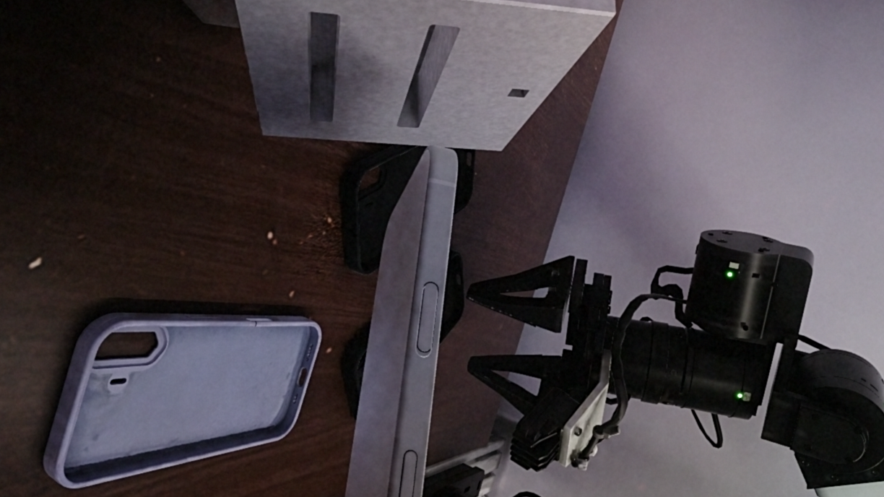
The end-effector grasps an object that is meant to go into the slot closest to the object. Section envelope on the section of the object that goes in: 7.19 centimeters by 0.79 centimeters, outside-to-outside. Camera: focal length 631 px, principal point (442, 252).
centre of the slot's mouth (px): (423, 85)
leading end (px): (418, 185)
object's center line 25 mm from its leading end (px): (408, 257)
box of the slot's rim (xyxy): [396, 24, 461, 128]
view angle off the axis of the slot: 64 deg
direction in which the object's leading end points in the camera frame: [0.11, -0.93, 0.35]
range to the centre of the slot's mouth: 21.3 cm
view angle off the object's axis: 63 deg
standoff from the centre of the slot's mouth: 32 mm
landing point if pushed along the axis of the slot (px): (418, 91)
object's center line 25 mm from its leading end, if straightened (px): (417, 261)
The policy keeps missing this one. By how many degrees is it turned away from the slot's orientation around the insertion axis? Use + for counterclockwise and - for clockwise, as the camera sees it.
-4°
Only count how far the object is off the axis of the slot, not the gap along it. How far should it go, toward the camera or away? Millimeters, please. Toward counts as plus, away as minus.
+5 mm
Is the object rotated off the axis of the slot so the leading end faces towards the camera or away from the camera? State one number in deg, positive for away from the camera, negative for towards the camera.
+10
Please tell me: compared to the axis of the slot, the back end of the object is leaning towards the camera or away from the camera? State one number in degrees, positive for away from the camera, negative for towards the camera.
-10
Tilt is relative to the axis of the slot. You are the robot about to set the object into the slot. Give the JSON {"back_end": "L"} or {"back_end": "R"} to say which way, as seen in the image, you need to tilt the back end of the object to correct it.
{"back_end": "R"}
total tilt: 12 deg
